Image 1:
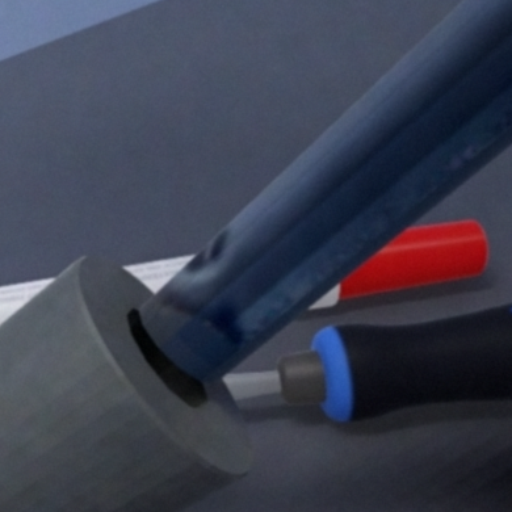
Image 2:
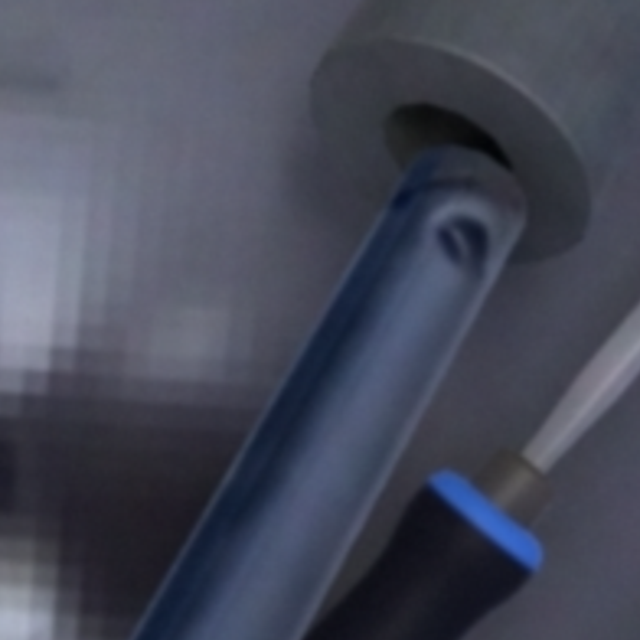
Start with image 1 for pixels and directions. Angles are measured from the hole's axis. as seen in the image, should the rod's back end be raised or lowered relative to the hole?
it should be lowered.
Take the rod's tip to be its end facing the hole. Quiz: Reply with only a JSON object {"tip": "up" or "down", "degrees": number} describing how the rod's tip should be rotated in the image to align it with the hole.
{"tip": "up", "degrees": 6}
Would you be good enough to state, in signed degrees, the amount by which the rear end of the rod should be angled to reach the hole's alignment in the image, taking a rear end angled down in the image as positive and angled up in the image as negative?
+6°
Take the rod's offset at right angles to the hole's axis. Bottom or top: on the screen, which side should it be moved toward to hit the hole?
bottom
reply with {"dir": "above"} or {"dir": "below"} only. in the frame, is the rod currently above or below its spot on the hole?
{"dir": "above"}
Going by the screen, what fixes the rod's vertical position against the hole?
Bring it lower
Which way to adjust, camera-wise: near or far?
Near.
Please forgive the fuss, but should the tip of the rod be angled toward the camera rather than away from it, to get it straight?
Yes
